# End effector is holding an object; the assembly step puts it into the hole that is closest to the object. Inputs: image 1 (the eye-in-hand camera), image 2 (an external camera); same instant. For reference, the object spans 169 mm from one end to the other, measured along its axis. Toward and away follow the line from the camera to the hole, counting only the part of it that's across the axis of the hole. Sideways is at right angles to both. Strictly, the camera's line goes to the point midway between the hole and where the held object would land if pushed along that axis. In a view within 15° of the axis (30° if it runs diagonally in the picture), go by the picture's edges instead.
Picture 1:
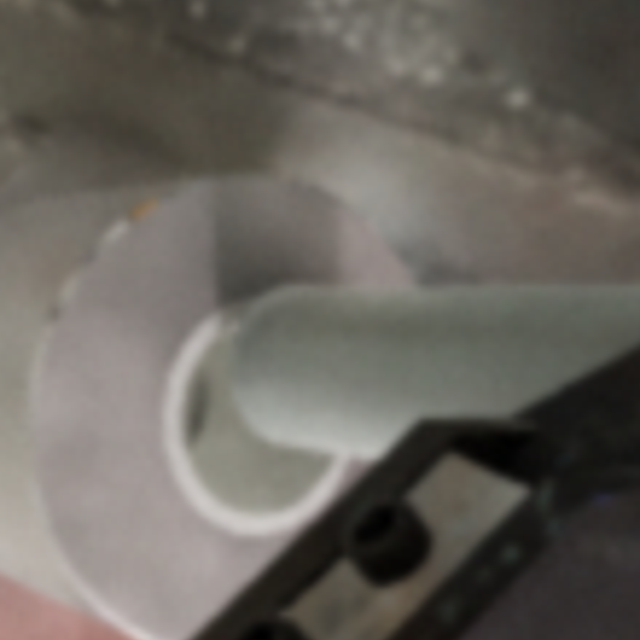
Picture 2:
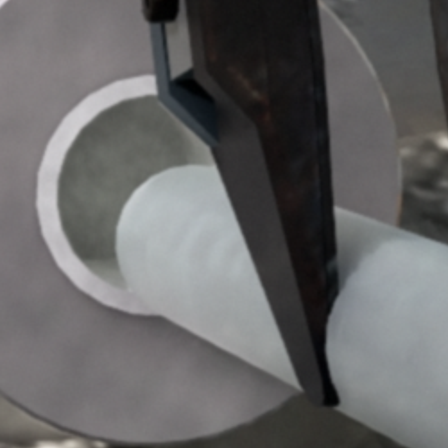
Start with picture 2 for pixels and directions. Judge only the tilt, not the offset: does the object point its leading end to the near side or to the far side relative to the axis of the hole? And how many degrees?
1° to the near side
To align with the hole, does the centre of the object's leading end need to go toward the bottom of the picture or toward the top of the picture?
Up
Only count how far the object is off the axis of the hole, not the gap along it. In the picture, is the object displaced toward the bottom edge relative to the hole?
Yes
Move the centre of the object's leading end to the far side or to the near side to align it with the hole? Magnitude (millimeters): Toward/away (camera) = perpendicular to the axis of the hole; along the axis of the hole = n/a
6.3 mm to the near side
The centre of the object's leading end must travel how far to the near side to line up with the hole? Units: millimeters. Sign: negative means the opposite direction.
+6.3
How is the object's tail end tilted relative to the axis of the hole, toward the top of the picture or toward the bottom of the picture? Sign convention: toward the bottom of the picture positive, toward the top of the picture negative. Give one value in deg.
0
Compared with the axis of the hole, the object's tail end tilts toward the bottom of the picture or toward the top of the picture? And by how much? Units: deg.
0°
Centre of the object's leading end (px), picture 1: [289, 365]
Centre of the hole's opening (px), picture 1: [266, 416]
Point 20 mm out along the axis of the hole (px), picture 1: [356, 430]
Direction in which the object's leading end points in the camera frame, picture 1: [-0.68, -0.03, 0.74]
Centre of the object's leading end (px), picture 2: [195, 243]
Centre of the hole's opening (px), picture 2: [159, 195]
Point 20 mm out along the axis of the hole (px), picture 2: [199, 212]
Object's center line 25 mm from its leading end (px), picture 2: [252, 266]
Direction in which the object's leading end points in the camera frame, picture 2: [-0.24, -0.10, 0.96]
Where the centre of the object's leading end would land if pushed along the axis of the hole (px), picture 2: [191, 241]
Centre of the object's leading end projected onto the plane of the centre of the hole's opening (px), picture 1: [279, 364]
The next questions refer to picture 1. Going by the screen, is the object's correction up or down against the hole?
The correction is down on the screen.
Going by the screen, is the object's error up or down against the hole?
The error is up on the screen.
